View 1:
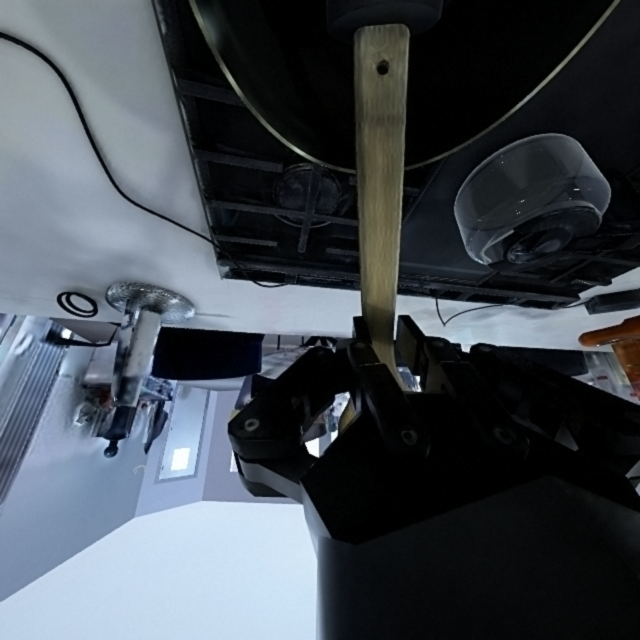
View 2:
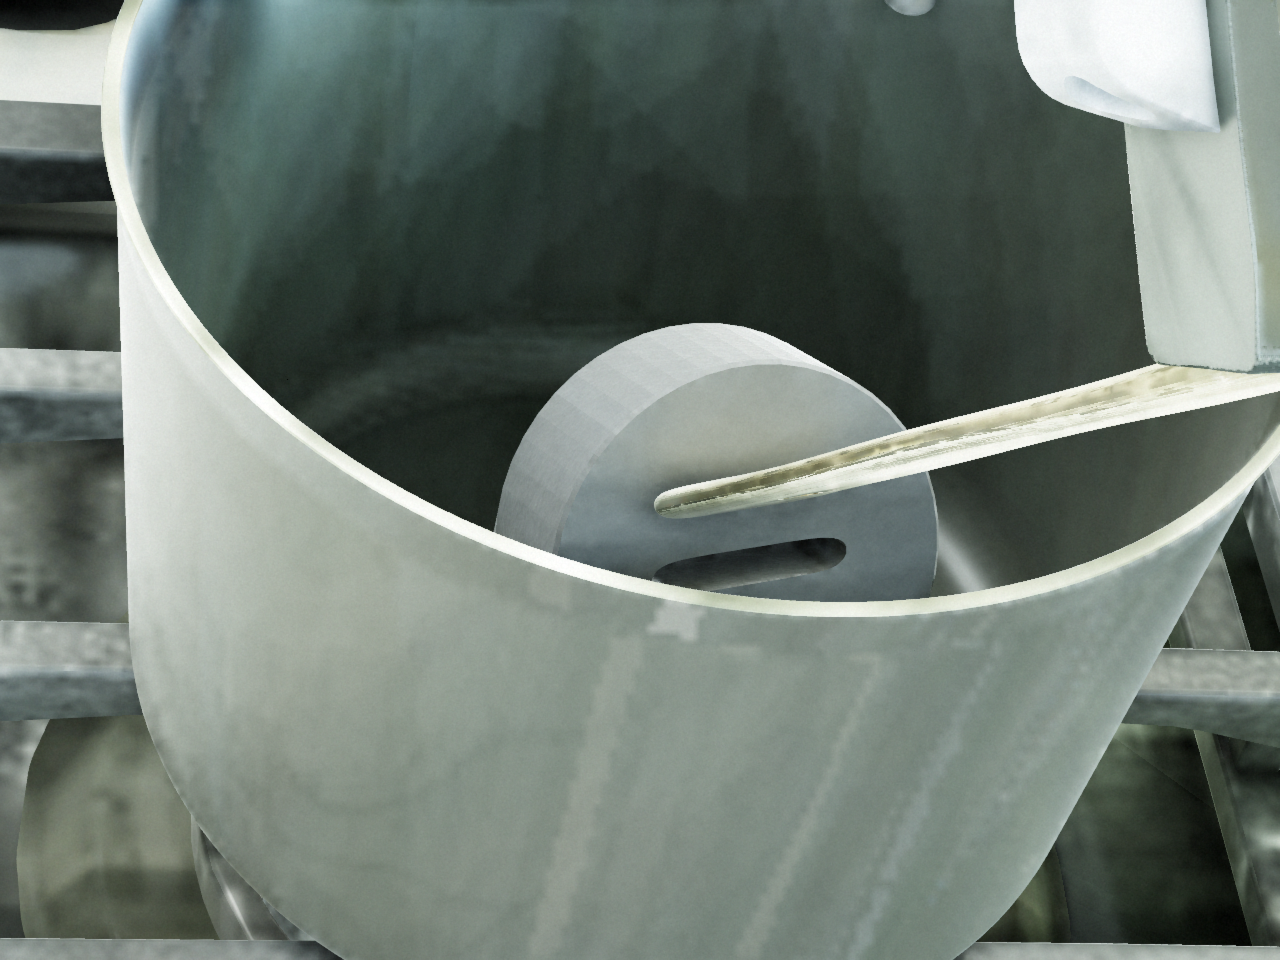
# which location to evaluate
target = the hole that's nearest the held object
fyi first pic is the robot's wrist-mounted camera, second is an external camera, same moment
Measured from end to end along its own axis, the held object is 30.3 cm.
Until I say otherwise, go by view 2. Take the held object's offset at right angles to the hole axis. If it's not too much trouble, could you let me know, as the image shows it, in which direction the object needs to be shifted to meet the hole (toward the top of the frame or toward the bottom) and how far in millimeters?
Toward the bottom of the frame, 11.8 mm
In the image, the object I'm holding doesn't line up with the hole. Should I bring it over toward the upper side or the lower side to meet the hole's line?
lower
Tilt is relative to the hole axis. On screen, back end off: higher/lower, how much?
Higher, 22°
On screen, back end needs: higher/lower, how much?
Lower, 22°
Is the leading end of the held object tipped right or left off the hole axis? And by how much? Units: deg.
0°
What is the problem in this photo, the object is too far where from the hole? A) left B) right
A
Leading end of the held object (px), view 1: (380, 28)
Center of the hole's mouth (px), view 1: (381, 27)
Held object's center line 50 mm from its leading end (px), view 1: (381, 138)
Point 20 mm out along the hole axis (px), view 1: (378, 77)
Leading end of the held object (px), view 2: (742, 493)
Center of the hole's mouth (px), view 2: (749, 566)
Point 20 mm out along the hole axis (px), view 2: (808, 608)
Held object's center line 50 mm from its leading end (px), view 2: (893, 447)
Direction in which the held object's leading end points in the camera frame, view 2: [-0.35, 0.12, 0.93]
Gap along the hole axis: 3.4 mm
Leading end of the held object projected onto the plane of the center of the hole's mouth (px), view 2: (733, 487)
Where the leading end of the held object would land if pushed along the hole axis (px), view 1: (381, 18)
